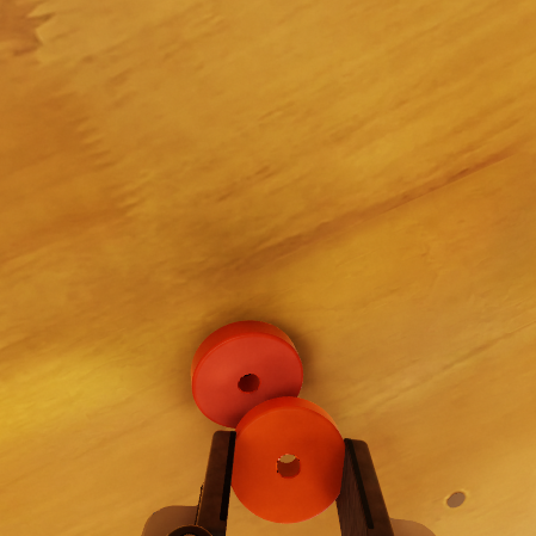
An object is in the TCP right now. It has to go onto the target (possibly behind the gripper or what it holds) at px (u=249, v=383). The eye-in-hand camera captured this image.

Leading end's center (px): (286, 451)
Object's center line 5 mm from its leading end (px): (287, 459)
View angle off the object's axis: 25°
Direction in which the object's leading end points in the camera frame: [-0.05, -0.05, 1.00]
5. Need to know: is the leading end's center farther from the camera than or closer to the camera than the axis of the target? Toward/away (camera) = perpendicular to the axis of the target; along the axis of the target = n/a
Farther
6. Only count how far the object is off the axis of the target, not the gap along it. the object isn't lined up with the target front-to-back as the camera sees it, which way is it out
back, away from the camera
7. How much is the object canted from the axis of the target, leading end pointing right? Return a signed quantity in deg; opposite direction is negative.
5
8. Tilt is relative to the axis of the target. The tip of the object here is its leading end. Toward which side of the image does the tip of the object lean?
Right
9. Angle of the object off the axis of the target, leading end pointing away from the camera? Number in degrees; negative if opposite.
19
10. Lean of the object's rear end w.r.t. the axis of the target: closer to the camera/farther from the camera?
Closer
